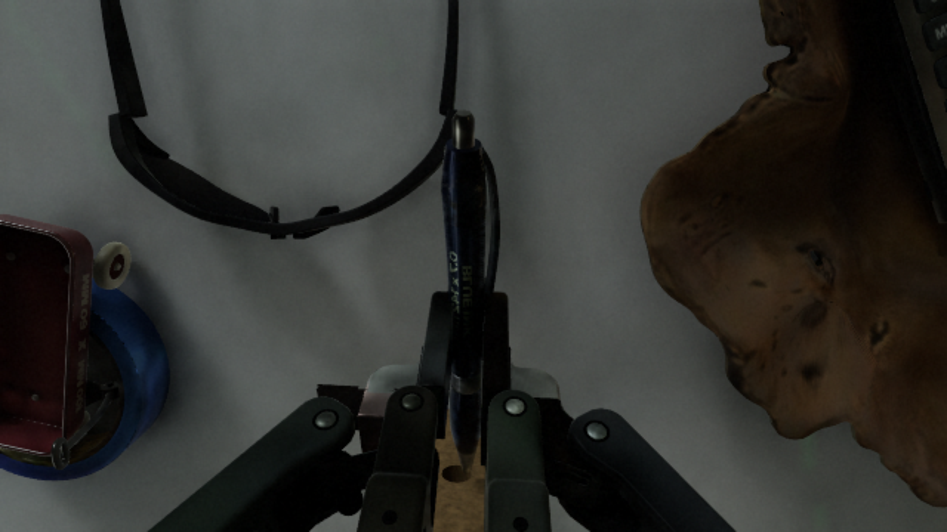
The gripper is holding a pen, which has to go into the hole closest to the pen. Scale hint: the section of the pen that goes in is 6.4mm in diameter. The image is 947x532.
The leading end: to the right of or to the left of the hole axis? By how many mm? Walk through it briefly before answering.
Leading end at (466, 471), hole at (456, 473)
Gap along the axis ≈ 6.1 mm
Pushed straight in, it lands at (466, 485)
Its miss has a component of 10.1 px to the right
Scale that way ≈ 2.59 px/mm
Offset = 10.1 / 2.59 = 3.9 mm
=> right, 3.9 mm
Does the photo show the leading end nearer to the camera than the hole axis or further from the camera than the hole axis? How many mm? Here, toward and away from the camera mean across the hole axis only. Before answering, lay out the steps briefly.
Leading end at (466, 471), hole at (456, 473)
Gap along the axis ≈ 6.1 mm
Pushed straight in, it lands at (466, 485)
Its miss has a component of 11.1 px nearer to the camera
Scale that way ≈ 1.52 px/mm
Offset = 11.1 / 1.52 = 7.3 mm
=> nearer, 7.3 mm
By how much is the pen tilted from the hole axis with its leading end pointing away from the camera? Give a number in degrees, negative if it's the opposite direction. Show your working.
If it were straight, the pen would be seen about 57° from end-on
It's seen about 32° from end-on
Its back end leans 57 - 32 = 25° nearer to the camera, so its leading end points further from the camera
=> +25
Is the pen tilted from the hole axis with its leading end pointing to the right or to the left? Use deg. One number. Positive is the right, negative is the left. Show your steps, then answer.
Leading end at (466, 471)
50 mm back along its center line: (466, 384)
If it were straight, that would be at (474, 347)
The difference has a component of 6.2 px to the left
At about 2.93 px/mm, that's 6.2 / 2.93 = 2.1 mm
Its back end leans asin(2.1 / 50) = 2° that way, so its leading end points to the right
=> +2
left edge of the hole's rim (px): (441, 472)
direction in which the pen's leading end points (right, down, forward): [0.00, 0.78, 0.62]
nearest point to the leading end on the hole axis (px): (457, 460)
